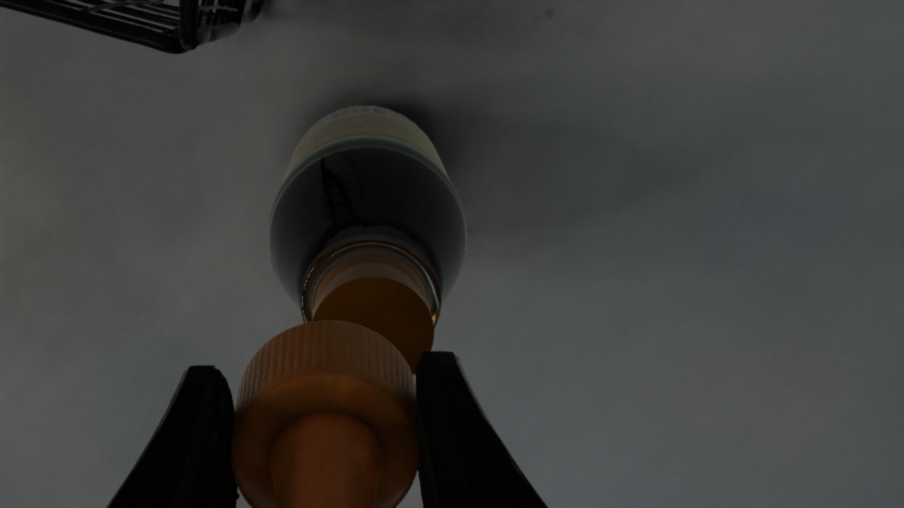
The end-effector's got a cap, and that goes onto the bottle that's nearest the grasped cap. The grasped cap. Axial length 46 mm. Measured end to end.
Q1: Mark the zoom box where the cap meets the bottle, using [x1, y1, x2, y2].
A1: [200, 158, 550, 508]
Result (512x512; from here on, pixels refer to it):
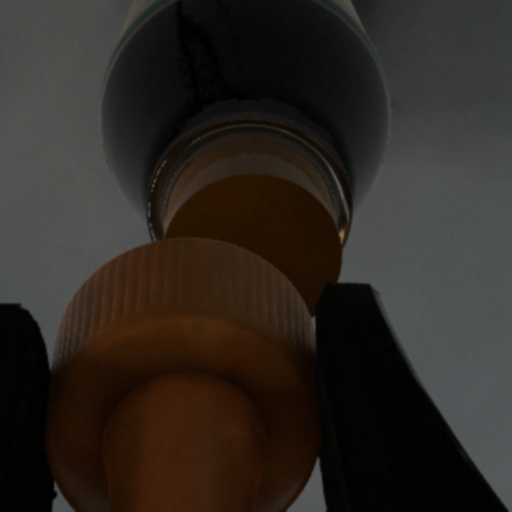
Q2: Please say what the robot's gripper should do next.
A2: Move the cap 8.2 mm right and 2.8 mm closer to the camera. Then slide it straight on.
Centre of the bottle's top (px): [252, 258]
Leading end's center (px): [187, 354]
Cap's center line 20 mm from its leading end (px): [185, 441]
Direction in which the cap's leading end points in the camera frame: [-0.12, -0.30, 0.95]
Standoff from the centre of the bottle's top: 23.6 mm
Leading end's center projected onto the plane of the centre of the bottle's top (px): [193, 277]
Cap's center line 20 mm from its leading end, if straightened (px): [181, 441]
